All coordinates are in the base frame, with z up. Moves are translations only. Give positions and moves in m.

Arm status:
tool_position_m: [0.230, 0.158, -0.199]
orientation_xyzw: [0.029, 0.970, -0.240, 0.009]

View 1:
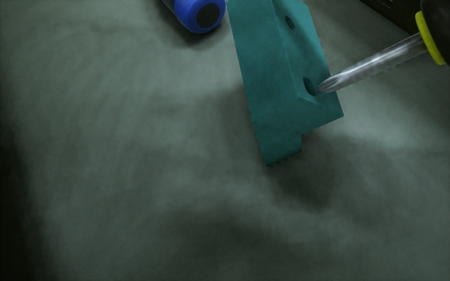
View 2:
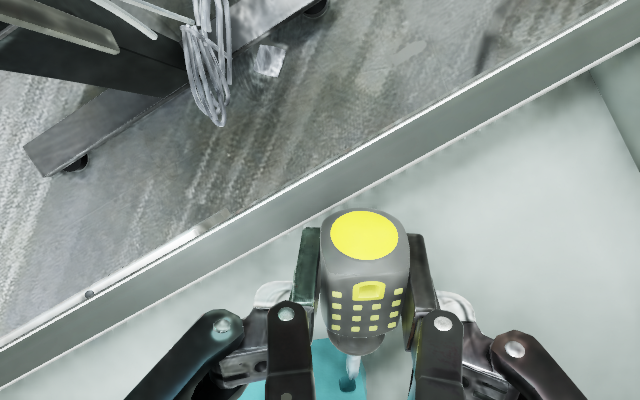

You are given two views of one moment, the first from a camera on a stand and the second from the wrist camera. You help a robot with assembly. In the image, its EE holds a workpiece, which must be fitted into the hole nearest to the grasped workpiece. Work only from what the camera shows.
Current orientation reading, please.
[0.029, 0.970, -0.240, 0.009]
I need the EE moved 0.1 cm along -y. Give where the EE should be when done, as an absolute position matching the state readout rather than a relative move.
[0.230, 0.157, -0.199]
